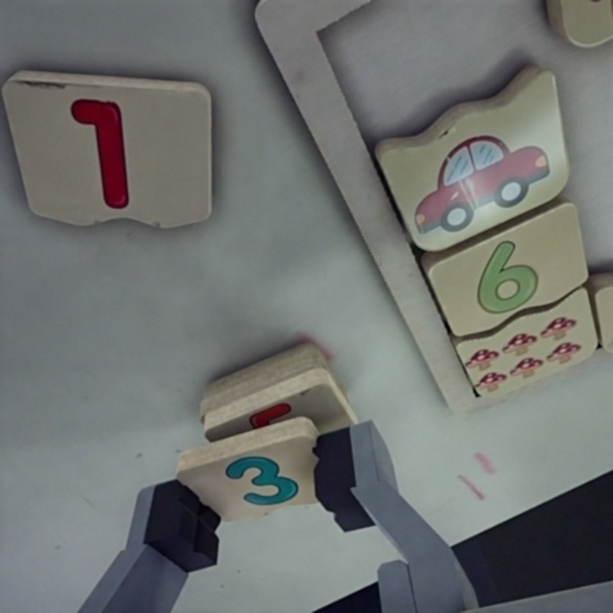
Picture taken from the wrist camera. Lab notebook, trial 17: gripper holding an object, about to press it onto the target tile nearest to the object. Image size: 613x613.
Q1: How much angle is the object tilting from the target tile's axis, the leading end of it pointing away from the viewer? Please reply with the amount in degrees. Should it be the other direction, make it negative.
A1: -1
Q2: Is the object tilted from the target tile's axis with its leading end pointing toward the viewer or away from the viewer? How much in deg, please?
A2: toward, 1°
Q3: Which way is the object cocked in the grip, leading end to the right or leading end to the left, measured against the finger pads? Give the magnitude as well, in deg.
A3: 0°
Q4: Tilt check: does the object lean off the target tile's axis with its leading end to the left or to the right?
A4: right
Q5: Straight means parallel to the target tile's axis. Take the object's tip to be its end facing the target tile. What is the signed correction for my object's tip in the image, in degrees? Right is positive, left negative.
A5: -5°
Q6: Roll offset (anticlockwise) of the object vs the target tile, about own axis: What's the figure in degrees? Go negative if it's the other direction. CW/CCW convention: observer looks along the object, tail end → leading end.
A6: -2
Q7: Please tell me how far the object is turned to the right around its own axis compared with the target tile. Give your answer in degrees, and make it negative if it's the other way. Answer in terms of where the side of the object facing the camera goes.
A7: 2
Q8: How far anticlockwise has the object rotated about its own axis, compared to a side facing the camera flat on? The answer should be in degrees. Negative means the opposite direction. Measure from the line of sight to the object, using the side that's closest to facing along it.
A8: 26
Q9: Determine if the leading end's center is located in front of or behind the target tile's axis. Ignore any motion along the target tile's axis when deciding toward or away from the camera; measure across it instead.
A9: behind
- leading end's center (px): [264, 464]
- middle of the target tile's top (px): [286, 437]
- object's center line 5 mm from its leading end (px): [263, 481]
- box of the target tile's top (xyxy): [206, 387, 359, 478]
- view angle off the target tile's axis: 52°
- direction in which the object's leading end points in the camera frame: [-0.04, -0.64, 0.77]
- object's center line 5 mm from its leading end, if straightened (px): [265, 481]
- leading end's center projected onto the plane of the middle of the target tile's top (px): [262, 444]
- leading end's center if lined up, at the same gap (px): [288, 457]
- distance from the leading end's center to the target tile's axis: 6.6 mm
